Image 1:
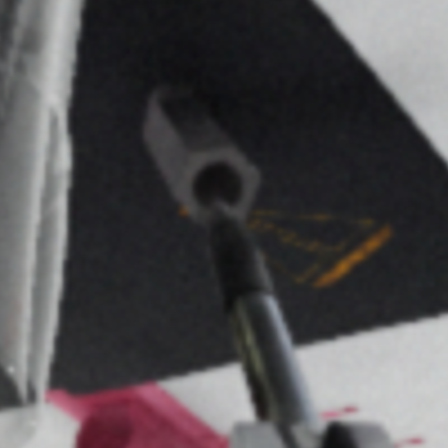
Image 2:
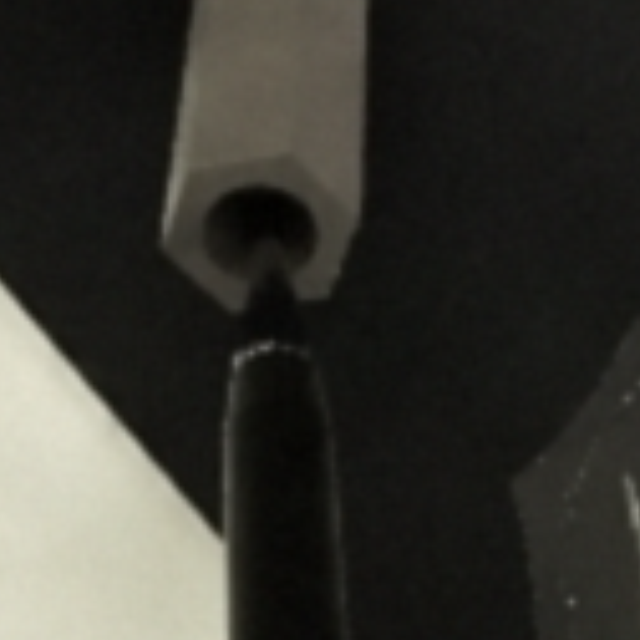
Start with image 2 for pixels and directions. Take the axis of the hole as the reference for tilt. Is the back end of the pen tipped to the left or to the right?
right
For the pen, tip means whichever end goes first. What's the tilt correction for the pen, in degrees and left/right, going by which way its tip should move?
4° right
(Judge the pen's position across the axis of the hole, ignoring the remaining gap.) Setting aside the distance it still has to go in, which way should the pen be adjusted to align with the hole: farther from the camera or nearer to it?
Farther
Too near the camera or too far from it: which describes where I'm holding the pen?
Too near the camera.
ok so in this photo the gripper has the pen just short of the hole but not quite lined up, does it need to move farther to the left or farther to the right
farther to the left
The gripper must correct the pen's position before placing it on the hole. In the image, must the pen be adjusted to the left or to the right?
To the left
